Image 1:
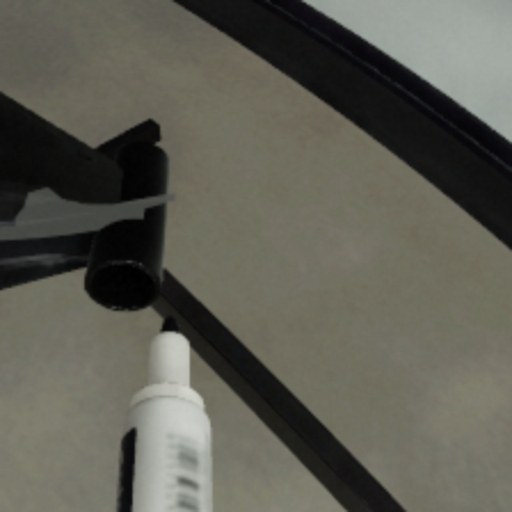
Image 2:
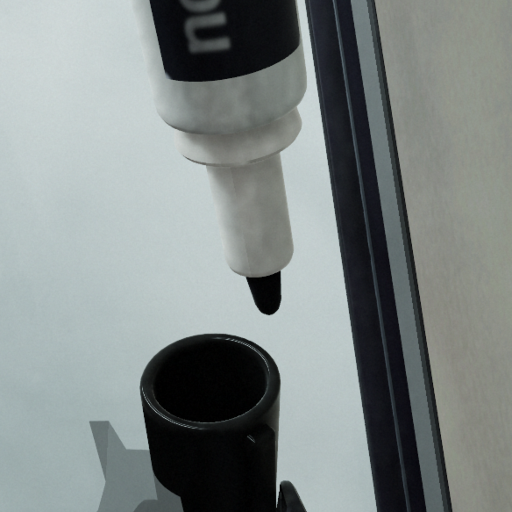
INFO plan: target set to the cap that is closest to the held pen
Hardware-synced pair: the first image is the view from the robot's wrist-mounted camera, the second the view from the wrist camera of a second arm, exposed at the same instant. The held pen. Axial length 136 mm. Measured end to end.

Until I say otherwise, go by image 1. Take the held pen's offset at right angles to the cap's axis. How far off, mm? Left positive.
-9 mm
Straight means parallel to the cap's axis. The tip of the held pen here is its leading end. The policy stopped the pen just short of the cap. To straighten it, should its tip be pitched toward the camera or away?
Its tip should be pitched toward the camera.
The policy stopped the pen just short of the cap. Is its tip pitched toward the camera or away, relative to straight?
Its tip is pitched away from the camera.
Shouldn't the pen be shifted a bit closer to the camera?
Yes
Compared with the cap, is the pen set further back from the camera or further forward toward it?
Further back
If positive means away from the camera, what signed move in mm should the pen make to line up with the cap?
-7 mm
